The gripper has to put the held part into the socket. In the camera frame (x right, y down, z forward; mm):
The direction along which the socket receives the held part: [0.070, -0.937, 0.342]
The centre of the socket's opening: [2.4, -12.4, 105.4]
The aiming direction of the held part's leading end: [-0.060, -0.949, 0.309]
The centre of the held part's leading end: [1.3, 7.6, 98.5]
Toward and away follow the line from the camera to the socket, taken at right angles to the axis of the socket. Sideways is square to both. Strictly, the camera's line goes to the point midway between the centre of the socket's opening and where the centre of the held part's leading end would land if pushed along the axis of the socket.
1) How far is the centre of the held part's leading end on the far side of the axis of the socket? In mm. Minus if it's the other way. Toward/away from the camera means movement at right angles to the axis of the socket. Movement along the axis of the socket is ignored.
+0.4
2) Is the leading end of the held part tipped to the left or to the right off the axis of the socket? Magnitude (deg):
left, 7°
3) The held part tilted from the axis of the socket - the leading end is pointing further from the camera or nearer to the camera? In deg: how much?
nearer, 2°
